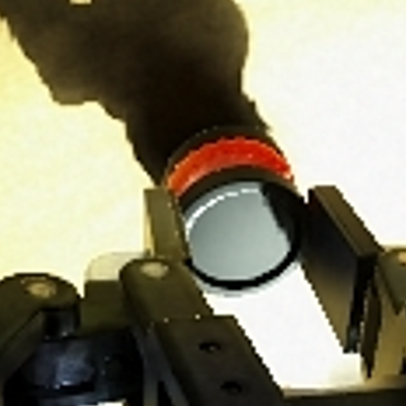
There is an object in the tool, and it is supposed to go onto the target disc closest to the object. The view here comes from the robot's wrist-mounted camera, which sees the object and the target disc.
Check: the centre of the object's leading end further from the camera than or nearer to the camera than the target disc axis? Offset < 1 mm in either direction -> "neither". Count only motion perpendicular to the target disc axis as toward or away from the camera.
nearer

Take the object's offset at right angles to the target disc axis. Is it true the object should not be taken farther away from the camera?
No

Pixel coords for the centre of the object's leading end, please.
[237, 225]

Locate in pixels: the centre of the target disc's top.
[233, 208]

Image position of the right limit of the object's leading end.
[305, 203]

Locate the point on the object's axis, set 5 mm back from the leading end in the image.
[241, 238]

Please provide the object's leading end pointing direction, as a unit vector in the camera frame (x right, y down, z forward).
[-0.03, -0.46, 0.89]

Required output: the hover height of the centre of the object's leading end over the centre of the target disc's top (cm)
0.94 cm

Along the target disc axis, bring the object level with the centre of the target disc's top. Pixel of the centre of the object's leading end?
[230, 200]

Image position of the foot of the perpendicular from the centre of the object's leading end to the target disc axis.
[241, 232]

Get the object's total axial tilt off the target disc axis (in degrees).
2°
